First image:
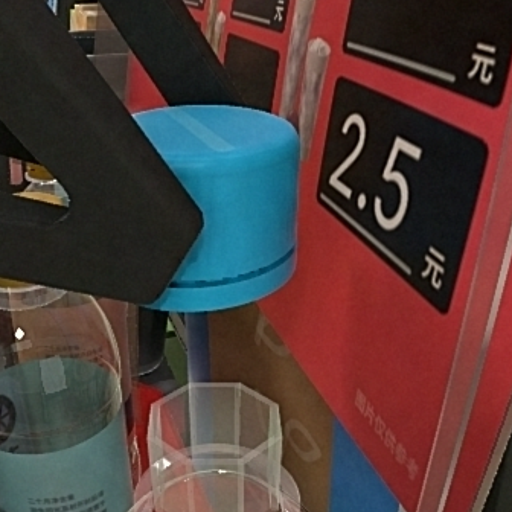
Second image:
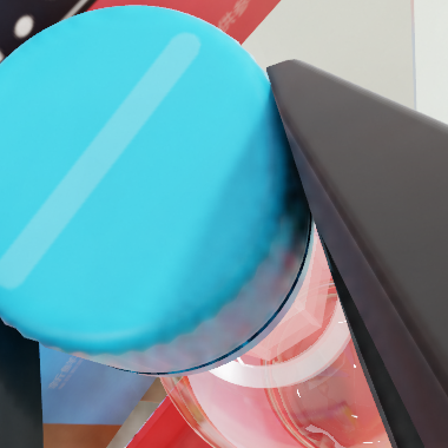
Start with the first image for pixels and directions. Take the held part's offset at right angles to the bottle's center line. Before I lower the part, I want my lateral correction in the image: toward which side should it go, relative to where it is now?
The right.

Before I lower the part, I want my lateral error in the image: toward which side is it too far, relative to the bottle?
The left.

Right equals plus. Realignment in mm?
2.7 mm

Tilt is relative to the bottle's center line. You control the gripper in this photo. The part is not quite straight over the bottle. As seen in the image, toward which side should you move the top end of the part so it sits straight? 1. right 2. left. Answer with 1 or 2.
1

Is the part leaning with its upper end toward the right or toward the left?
Its upper end is leaning toward the left.

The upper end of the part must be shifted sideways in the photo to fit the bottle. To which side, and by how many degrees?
Right, 2.7°

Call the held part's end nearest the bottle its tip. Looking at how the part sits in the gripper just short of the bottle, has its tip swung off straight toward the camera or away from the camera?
Its tip has swung 2.7° away from the camera.

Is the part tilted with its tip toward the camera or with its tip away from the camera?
It's tilted 2.7° with its tip away from the camera.

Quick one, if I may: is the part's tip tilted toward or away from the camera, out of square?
Away

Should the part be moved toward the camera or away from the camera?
toward the camera

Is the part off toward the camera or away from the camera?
away from the camera

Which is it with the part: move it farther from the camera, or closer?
Move it closer to the camera, 1.4 mm.
